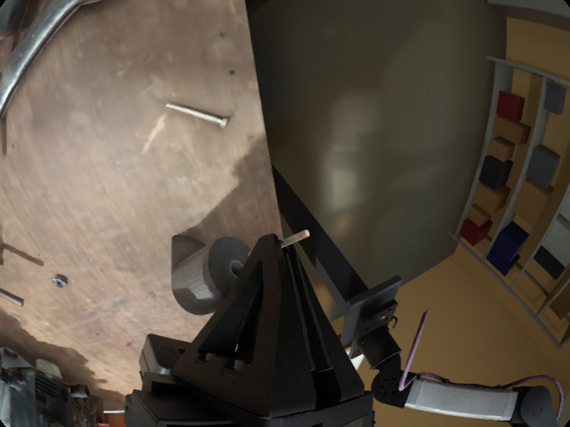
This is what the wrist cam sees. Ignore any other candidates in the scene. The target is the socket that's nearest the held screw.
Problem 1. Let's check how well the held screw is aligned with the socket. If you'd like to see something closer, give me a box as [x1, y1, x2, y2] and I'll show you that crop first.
[190, 220, 290, 320]
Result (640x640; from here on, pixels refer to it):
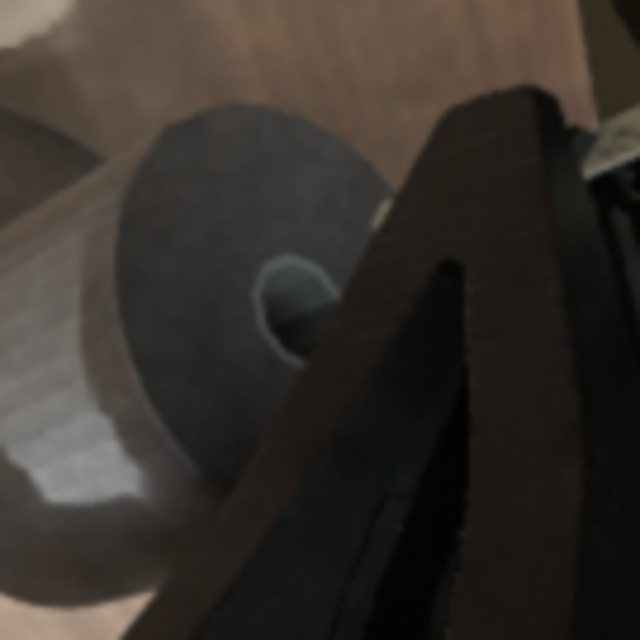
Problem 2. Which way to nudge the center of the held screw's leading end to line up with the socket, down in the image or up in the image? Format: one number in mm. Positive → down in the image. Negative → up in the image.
2.6
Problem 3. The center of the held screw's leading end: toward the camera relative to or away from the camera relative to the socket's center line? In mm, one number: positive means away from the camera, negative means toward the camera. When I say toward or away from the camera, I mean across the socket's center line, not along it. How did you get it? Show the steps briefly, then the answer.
Leading end at x=400, y=236, socket at x=302, y=312
Gap along the axis ≈ 17.1 mm
Pushed straight in, it lands at x=279, y=293
Its miss has a component of 12.9 px toward the camera
Scale that way ≈ 7.42 px/mm
Offset = 12.9 / 7.42 = 1.7 mm
So: -1.7
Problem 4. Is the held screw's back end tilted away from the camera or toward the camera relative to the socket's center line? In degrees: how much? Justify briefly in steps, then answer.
If it were straight, the held screw would be seen about 49° from end-on
It's seen about 42° from end-on
Its back end leans 49 - 42 = 7° toward the camera, so its leading end points away from the camera
So: Toward, 7°
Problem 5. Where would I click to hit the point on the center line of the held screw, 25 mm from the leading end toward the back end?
x=598, y=148
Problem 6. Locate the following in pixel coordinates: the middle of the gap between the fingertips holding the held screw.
x=553, y=148
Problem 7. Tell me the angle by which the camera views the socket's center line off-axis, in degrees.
45°
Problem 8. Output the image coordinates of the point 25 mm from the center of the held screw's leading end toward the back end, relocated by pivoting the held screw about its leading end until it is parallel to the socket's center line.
x=617, y=132
